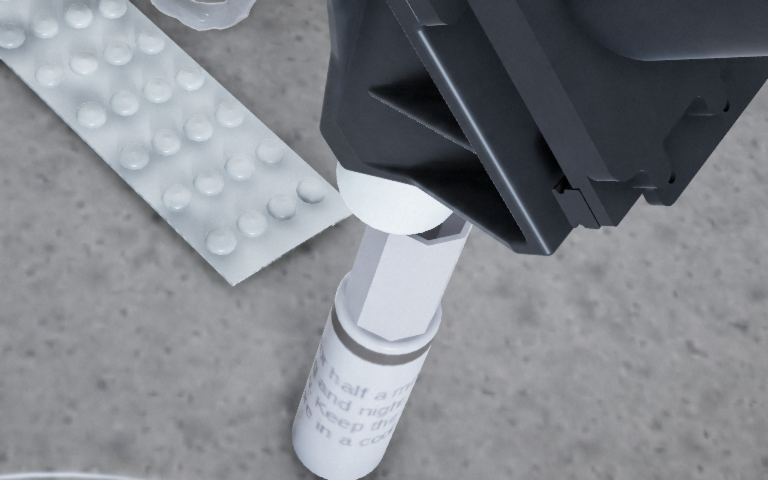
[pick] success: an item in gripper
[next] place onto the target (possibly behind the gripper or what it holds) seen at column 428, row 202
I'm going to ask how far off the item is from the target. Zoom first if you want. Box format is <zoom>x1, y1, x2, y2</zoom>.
<zoom>290, 90, 550, 350</zoom>
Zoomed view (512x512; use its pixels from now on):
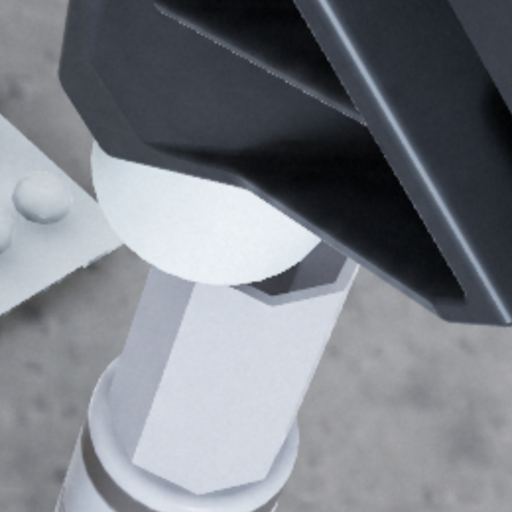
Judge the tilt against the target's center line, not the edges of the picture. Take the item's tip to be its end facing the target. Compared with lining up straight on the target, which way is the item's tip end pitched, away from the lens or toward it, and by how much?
Away from the lens, 6°
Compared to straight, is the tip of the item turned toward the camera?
No
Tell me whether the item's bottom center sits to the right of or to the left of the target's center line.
Left
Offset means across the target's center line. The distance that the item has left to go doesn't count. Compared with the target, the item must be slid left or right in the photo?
Right
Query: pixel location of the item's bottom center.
(213, 183)
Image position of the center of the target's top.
(271, 222)
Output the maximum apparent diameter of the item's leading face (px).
246
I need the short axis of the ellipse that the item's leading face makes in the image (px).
206
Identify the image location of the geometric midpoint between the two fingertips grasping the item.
(160, 26)
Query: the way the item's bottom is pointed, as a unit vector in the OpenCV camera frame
[-0.15, 0.49, 0.86]
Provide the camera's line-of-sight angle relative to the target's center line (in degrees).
38
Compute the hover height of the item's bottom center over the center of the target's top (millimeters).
4
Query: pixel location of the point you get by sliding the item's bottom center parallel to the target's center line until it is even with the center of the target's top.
(206, 202)
